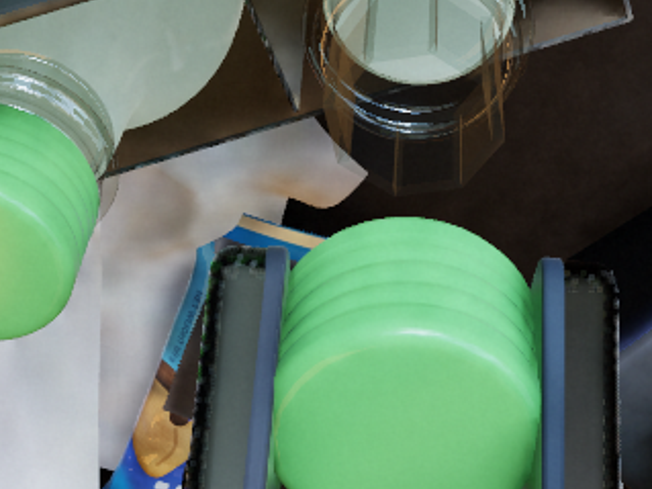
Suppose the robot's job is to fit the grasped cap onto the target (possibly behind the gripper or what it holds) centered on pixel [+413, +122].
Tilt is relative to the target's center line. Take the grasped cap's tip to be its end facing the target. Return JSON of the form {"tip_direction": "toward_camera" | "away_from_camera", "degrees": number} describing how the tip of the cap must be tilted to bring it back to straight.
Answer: {"tip_direction": "toward_camera", "degrees": 3}
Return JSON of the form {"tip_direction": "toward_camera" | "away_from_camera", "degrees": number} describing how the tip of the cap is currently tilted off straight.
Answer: {"tip_direction": "away_from_camera", "degrees": 3}
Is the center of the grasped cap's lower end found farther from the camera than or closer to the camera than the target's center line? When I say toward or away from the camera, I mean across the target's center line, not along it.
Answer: farther
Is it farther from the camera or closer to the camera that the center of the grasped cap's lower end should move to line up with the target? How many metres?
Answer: closer, 0.0045 m
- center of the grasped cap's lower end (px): (405, 321)
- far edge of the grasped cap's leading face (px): (401, 419)
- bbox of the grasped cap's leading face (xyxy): [274, 211, 535, 419]
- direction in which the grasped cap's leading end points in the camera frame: [0.01, -0.62, 0.78]
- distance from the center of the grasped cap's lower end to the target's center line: 0.0045 m
